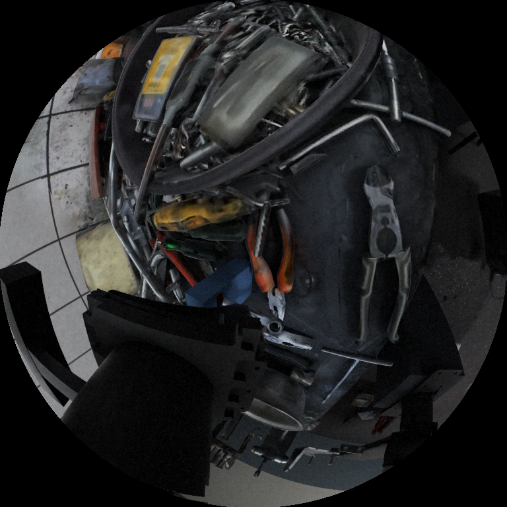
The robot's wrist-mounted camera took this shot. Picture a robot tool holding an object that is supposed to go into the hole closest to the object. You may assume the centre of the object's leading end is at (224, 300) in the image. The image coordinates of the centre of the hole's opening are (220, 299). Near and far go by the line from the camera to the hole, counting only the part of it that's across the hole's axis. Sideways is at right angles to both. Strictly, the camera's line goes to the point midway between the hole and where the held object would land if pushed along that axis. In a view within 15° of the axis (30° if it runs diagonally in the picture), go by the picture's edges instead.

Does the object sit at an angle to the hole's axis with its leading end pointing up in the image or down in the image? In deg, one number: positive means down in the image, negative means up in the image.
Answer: -1

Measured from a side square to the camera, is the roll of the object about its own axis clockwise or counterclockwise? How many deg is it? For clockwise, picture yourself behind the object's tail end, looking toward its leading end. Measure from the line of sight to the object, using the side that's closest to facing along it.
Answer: Can't tell exactly from this view: somewhere between 4° clockwise and 49° counterclockwise. I'd look again from closer, or from another side.

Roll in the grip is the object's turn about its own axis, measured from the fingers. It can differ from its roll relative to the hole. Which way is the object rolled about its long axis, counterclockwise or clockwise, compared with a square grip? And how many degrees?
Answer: Hard to tell from this view: probably between 30° clockwise and 23° counterclockwise. A closer look or another angle would help.

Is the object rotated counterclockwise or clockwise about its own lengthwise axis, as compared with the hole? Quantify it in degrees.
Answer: Hard to tell from this view: somewhere between 42° clockwise and 11° counterclockwise. I'd look again from closer, or from another side.

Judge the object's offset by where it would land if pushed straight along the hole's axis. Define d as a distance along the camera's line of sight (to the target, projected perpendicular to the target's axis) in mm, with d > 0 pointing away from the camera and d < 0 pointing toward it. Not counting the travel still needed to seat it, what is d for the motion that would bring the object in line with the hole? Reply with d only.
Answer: -4.6

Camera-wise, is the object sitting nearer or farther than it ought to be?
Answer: farther

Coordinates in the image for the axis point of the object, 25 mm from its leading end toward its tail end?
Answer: (244, 311)

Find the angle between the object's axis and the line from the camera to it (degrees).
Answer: 67°

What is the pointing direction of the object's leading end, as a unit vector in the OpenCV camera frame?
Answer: [-0.88, -0.33, 0.35]

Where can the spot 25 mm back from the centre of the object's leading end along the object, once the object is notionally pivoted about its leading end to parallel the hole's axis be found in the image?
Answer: (244, 310)

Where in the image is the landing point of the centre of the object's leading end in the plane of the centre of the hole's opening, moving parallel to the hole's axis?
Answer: (222, 300)
